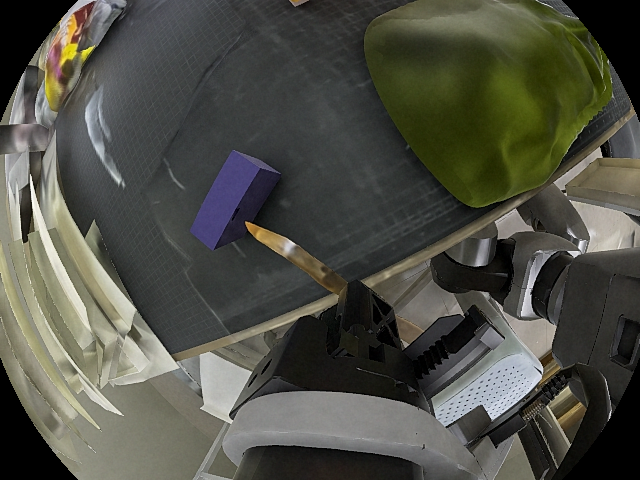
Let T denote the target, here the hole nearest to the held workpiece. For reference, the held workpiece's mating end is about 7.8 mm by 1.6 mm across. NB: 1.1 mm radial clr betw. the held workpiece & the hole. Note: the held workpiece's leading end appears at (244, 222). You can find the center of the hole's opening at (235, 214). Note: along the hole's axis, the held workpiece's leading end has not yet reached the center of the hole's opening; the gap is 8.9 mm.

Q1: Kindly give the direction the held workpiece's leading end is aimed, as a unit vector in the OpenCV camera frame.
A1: [-0.81, -0.58, -0.04]
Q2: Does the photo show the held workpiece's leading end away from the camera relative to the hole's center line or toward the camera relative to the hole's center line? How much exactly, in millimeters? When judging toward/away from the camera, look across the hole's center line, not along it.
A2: 2 mm toward
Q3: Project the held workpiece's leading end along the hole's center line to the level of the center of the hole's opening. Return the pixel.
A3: (234, 214)
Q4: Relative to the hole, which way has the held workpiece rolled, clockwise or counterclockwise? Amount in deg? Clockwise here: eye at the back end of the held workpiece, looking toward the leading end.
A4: Can't tell exactly from this view: somewhere between 6.0° clockwise and 32.0° counterclockwise. I'd look again from closer, or from another side.
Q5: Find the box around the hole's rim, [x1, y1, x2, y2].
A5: [231, 208, 239, 220]
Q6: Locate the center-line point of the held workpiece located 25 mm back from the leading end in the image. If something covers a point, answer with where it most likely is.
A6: (276, 245)
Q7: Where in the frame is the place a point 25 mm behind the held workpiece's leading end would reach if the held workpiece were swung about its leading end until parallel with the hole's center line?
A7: (275, 245)
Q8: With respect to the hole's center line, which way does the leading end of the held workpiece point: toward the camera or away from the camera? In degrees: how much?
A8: 1.2° toward
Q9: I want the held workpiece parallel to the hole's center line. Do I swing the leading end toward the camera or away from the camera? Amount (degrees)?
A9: 1.2° away
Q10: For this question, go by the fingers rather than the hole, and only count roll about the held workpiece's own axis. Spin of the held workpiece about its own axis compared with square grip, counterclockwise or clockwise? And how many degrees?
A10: Can't tell exactly from this view: somewhere between 10.0° clockwise and 28.0° counterclockwise. A closer look or another angle would help.
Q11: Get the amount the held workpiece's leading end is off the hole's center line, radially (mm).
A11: 2
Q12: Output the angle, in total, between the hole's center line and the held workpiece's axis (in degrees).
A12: 1.3
